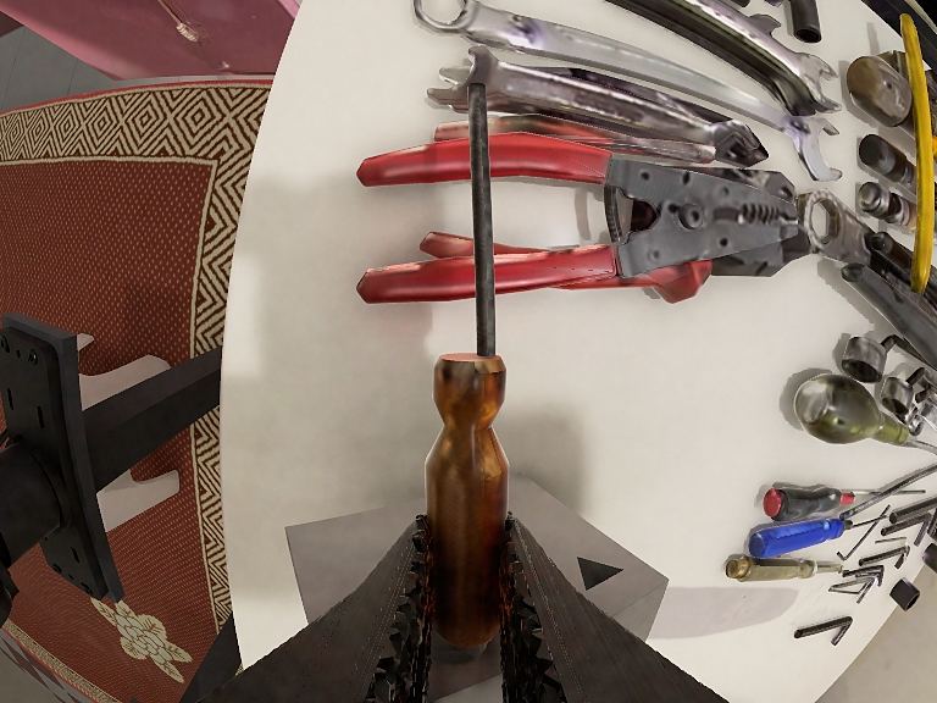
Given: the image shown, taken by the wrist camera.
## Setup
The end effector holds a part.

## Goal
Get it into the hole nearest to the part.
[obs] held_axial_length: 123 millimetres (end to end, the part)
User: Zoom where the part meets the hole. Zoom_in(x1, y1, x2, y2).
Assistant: zoom_in(240, 323, 620, 703)
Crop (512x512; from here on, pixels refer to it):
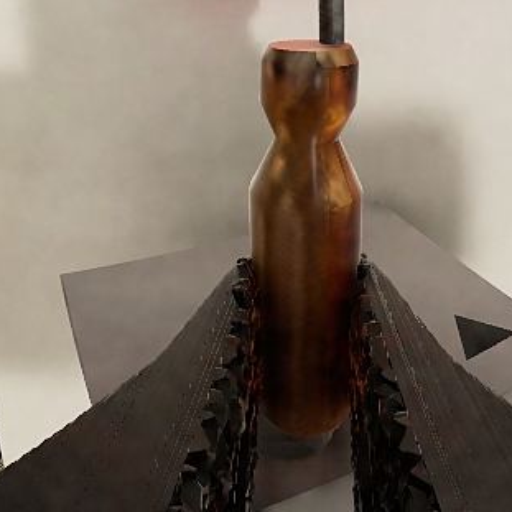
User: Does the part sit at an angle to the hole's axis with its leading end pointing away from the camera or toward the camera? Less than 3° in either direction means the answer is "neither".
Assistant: toward
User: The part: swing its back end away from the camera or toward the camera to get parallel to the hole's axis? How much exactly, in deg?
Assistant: 6° toward
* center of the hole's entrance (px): [284, 421]
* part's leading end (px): [304, 410]
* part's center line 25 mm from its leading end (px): [305, 302]
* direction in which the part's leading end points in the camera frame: [-0.01, 0.99, 0.12]
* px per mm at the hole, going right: 5.4
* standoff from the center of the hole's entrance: 3.7 mm
